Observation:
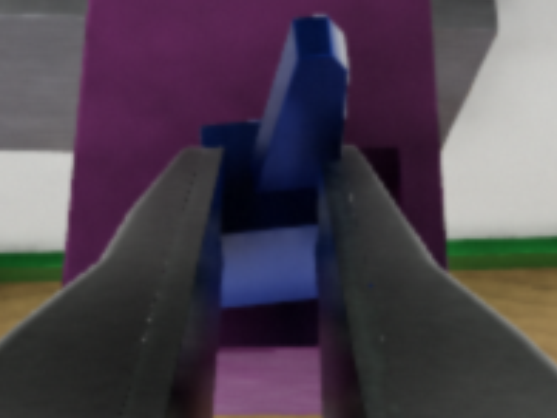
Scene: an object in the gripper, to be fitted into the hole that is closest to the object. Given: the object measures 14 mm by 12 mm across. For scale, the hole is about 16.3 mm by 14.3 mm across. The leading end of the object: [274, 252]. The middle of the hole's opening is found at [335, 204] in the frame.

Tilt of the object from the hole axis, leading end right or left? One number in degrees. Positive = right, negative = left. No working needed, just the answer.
-3.6

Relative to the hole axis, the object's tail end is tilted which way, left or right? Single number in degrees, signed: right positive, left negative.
3.6

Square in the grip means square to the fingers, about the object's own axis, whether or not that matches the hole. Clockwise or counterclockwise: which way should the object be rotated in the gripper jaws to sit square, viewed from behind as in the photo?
Clockwise

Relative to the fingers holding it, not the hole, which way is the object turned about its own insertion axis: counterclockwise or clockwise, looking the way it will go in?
Counterclockwise

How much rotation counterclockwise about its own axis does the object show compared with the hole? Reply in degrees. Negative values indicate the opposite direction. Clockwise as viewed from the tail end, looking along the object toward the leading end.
6.1

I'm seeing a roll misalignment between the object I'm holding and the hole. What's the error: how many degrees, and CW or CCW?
6.1° CCW

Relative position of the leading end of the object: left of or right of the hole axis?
left

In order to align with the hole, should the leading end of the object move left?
no

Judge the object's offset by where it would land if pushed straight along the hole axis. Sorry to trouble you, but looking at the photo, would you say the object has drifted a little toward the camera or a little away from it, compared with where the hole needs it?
toward

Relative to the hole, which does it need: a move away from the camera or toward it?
away

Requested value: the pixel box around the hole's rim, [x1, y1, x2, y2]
[268, 146, 405, 263]

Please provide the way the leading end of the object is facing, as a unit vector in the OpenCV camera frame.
[0.02, 0.55, 0.83]

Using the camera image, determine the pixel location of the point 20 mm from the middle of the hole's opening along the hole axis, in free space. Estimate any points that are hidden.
[329, 145]

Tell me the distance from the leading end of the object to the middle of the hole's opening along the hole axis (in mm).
1 mm

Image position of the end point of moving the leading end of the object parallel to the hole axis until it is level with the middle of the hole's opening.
[274, 254]

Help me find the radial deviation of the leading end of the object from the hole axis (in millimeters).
10 mm
